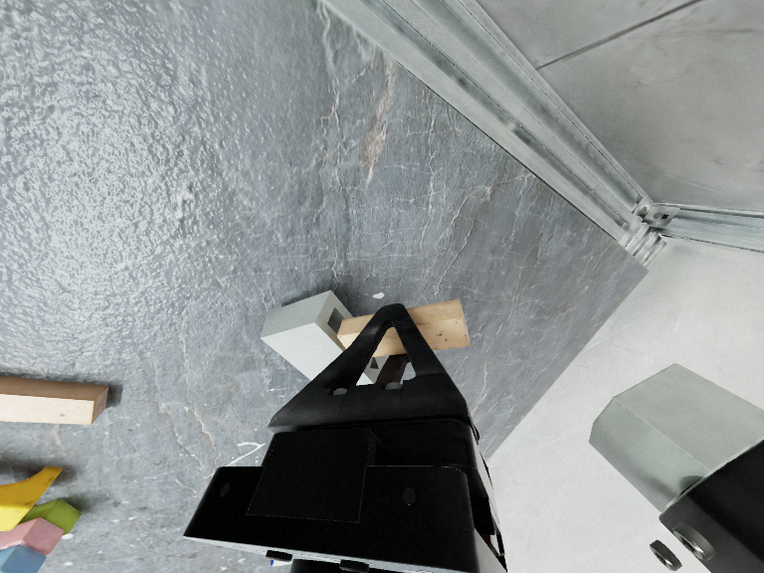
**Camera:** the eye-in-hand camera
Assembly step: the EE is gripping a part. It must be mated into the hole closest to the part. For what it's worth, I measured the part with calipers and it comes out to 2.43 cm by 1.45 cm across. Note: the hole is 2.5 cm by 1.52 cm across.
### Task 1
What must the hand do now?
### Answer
Swing the part's rear end 4° up in the image and 6° towards the camera, pivoting on its leading end. Move the part 9 mm up in the image. Then push it straight in.
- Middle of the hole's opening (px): (341, 327)
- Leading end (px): (347, 339)
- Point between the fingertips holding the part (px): (399, 327)
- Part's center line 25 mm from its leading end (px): (382, 334)
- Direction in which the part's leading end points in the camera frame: [-0.92, 0.20, 0.34]
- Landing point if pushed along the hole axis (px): (344, 340)
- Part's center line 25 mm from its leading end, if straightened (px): (380, 332)
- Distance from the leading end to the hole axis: 9 mm
